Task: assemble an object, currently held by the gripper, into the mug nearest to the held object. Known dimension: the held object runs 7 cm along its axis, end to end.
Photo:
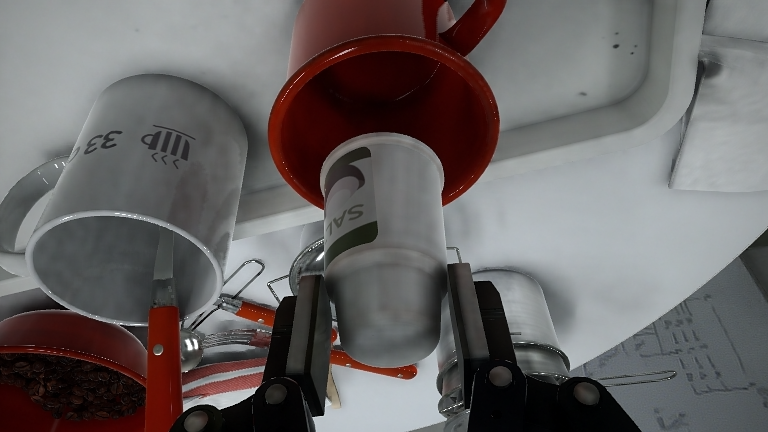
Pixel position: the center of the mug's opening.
(385, 145)

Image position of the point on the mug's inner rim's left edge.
(281, 155)

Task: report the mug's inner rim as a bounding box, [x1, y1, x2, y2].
[280, 51, 487, 217]

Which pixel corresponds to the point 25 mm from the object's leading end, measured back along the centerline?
(384, 230)

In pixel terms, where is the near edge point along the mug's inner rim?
(376, 51)

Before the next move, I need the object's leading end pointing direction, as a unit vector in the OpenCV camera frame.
[-0.04, -0.74, 0.67]

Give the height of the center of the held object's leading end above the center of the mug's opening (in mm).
21

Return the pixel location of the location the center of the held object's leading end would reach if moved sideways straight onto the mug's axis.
(388, 181)

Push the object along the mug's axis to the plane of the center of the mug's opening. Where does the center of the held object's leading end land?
(378, 142)

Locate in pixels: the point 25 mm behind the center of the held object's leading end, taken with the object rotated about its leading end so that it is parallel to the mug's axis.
(386, 228)

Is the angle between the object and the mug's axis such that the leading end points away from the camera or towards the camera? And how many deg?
2 degrees towards

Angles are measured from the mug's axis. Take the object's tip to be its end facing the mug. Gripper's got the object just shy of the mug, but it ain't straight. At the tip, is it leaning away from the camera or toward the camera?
Toward

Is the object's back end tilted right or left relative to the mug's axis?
Left

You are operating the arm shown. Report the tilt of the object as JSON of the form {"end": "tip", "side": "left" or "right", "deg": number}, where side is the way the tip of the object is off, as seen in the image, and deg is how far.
{"end": "tip", "side": "right", "deg": 2}

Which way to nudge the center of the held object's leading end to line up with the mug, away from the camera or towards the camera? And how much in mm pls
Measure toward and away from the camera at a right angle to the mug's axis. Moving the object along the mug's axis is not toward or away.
2 mm away

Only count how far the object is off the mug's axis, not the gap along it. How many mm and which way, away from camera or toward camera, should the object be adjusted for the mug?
2 mm away from the camera.

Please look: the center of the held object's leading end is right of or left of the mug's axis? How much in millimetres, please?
2 mm left

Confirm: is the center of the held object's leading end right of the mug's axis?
No

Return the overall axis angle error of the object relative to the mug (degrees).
3
